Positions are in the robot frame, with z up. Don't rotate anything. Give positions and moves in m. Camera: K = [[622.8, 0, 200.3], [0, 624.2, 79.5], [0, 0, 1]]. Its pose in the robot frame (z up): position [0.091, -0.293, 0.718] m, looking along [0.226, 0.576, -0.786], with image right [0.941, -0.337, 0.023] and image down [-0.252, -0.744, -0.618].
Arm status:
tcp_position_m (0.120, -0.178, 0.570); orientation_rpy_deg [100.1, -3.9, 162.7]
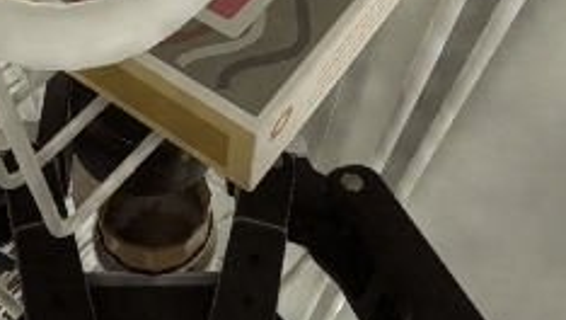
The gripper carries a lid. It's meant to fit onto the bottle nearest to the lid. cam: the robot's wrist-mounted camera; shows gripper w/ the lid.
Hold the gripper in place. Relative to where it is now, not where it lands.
(0.000, 0.000, 0.000)

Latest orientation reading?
[100.1, -3.9, 162.7]

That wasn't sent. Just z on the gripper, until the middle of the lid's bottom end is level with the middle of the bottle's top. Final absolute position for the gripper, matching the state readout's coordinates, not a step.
(0.120, -0.178, 0.537)
